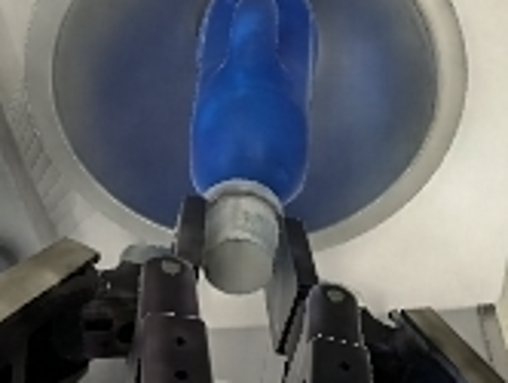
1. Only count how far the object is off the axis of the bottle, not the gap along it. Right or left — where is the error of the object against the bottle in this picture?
Left
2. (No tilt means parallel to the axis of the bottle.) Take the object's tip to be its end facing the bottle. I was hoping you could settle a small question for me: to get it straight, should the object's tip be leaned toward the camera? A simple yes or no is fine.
Yes
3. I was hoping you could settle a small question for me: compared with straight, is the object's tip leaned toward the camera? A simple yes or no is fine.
No
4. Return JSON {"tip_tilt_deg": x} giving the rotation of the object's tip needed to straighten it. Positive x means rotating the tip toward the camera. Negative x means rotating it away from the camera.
{"tip_tilt_deg": 7}
